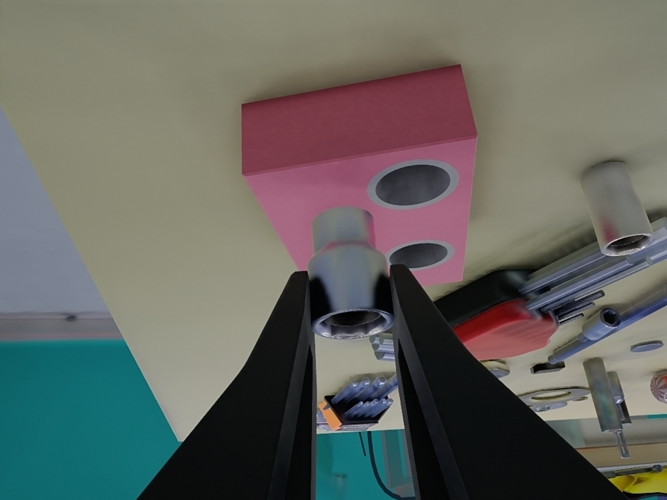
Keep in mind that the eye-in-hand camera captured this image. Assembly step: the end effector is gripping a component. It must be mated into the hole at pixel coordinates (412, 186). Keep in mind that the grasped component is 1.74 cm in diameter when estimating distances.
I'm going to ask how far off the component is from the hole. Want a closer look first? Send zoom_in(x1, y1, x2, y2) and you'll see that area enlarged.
zoom_in(160, 40, 560, 440)
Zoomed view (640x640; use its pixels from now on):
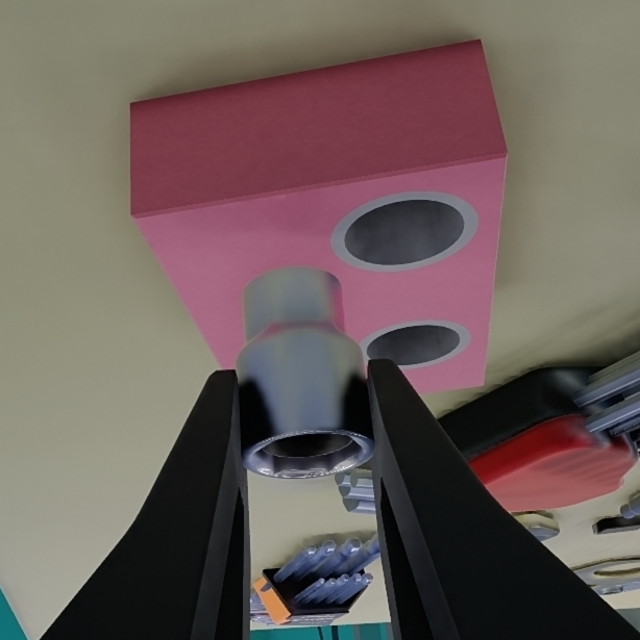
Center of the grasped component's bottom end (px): (291, 292)
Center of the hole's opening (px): (404, 234)
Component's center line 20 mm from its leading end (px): (305, 422)
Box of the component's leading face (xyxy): [241, 265, 341, 317]
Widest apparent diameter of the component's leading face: 100 px
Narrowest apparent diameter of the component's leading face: 52 px
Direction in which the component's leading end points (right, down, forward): [-0.08, -0.88, 0.47]
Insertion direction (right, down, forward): [-0.08, -0.90, 0.44]
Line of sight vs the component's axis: 59°

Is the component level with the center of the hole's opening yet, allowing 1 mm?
No
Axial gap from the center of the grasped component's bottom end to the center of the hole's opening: 10.4 mm
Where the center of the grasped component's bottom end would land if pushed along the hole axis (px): (285, 230)
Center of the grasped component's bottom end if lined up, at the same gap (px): (414, 294)
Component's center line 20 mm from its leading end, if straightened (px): (304, 424)

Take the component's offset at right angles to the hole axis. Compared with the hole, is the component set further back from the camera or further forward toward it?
Further forward

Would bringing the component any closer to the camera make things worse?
Yes

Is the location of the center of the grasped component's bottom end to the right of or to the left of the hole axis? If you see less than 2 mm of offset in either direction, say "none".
Left

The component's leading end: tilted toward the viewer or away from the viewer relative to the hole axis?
Away

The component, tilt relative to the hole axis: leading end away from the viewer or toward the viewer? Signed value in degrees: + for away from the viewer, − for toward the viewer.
+2
